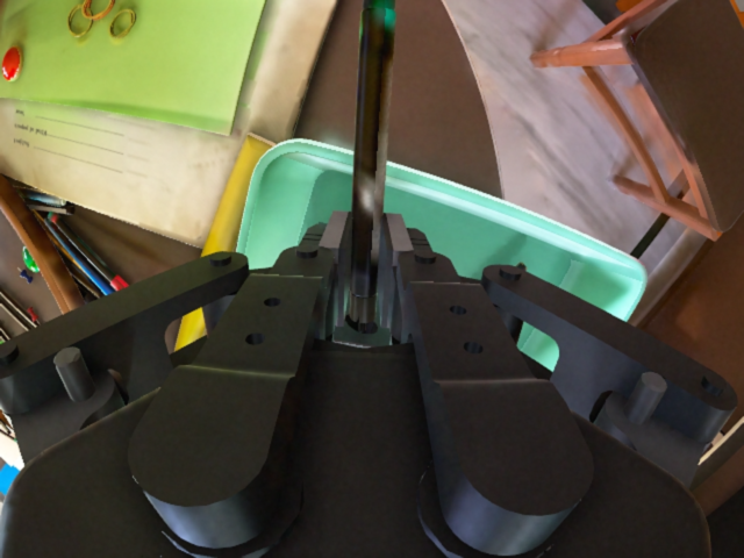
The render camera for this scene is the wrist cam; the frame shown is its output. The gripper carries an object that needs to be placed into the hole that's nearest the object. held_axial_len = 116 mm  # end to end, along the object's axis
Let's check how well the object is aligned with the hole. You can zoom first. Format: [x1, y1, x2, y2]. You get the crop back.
[300, 220, 470, 390]
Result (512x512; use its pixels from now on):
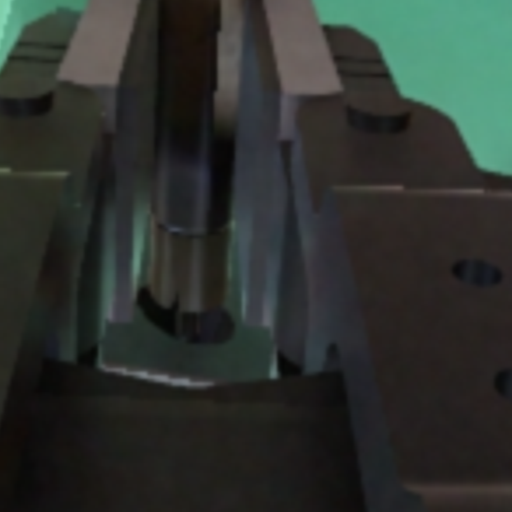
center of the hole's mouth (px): [185, 313]
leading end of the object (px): [186, 339]
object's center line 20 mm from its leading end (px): [193, 199]
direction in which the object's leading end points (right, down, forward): [-0.05, 0.88, 0.47]
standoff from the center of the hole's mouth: 0.8 mm
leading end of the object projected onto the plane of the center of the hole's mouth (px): [184, 344]

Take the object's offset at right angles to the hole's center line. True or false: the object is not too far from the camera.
True

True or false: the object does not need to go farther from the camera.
False

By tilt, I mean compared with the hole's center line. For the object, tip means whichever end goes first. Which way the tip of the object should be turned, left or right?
It should be turned to the left.

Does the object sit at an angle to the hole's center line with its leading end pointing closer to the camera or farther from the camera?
farther
